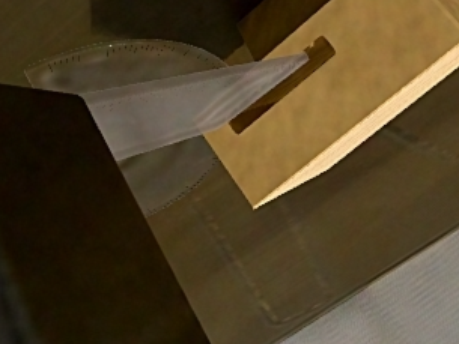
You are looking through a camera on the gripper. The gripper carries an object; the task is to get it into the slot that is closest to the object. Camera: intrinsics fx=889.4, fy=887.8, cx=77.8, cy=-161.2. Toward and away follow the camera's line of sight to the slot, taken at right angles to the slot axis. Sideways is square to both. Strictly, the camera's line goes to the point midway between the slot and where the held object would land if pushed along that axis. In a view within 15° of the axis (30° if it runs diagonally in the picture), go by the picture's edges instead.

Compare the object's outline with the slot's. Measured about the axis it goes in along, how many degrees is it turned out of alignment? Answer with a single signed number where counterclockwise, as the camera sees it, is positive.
-3 degrees

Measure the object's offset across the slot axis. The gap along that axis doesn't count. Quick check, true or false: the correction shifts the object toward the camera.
True

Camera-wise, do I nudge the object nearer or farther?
nearer
